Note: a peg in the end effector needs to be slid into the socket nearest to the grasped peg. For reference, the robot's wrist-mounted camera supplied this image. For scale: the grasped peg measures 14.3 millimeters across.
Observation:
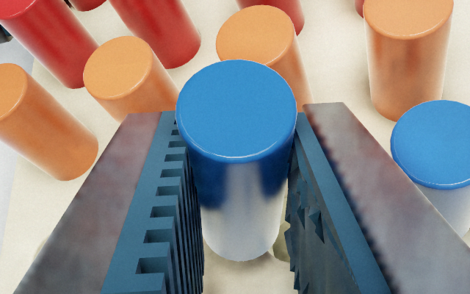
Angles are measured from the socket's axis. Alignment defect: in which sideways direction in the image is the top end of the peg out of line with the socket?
Right

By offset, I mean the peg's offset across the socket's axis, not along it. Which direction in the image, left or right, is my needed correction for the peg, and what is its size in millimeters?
Right, 8 mm

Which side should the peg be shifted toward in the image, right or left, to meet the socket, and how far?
Right, 8 mm

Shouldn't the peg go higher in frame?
Yes

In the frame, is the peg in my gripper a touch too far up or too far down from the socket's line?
down

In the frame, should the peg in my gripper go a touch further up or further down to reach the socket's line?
up
